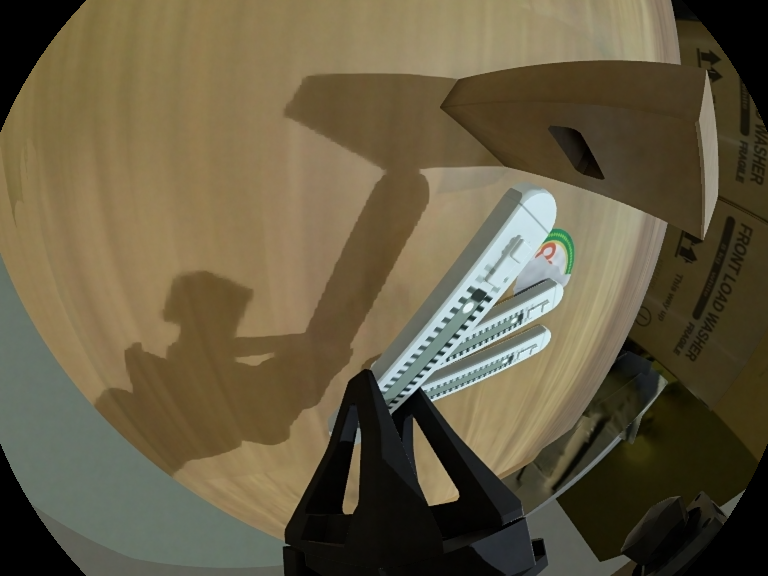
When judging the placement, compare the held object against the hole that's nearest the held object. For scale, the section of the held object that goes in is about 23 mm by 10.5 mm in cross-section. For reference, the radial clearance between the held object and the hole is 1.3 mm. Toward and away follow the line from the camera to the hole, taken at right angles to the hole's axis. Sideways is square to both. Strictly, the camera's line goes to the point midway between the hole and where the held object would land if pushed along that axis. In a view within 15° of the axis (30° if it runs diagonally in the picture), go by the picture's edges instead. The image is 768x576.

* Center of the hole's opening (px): (577, 153)
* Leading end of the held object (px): (544, 190)
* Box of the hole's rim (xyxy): [548, 125, 604, 179]
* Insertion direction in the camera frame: [0.51, -0.82, -0.28]
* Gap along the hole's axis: 14 mm
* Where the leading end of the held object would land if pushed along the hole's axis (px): (560, 161)

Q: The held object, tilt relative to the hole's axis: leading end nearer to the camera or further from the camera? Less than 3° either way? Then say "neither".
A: Nearer

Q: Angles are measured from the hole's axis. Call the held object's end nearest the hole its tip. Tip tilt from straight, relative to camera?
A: 4° toward the camera.

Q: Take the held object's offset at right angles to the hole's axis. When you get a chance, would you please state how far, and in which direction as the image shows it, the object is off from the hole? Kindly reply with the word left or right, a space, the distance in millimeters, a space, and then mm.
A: left 4 mm

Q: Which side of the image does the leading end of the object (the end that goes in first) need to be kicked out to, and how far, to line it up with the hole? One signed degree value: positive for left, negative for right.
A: 4°

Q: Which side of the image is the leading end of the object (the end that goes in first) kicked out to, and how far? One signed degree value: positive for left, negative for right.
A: -4°

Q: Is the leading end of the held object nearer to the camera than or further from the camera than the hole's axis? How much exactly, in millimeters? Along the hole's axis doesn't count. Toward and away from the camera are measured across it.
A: Further, 13 mm

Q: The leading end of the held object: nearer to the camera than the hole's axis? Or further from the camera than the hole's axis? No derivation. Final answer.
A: Further
